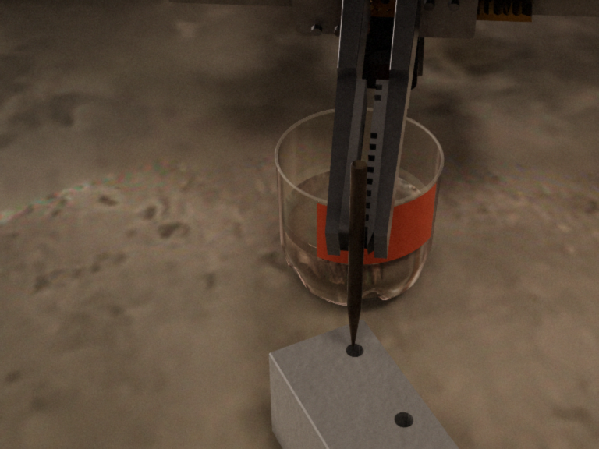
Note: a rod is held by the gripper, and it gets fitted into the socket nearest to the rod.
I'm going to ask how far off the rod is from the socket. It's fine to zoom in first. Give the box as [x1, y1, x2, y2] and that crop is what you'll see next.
[300, 250, 410, 360]
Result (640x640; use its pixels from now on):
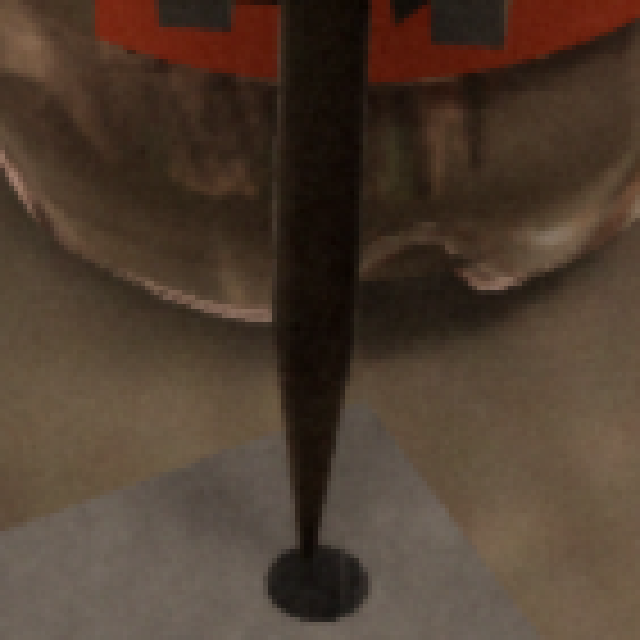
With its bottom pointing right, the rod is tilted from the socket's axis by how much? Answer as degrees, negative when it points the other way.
0
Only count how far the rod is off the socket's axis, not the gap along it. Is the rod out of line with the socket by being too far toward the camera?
No
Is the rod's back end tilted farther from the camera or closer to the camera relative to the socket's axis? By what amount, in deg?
Farther, 4 degrees
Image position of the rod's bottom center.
(306, 555)
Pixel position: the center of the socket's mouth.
(317, 583)
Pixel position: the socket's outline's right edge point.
(370, 585)
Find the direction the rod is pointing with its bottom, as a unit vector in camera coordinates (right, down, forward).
[0.01, 0.81, 0.59]
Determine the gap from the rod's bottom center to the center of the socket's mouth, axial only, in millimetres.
0 mm
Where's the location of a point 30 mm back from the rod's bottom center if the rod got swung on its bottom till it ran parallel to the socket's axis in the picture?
(323, 133)
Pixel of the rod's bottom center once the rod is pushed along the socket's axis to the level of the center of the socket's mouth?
(306, 559)
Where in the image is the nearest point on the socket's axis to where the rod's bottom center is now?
(317, 579)
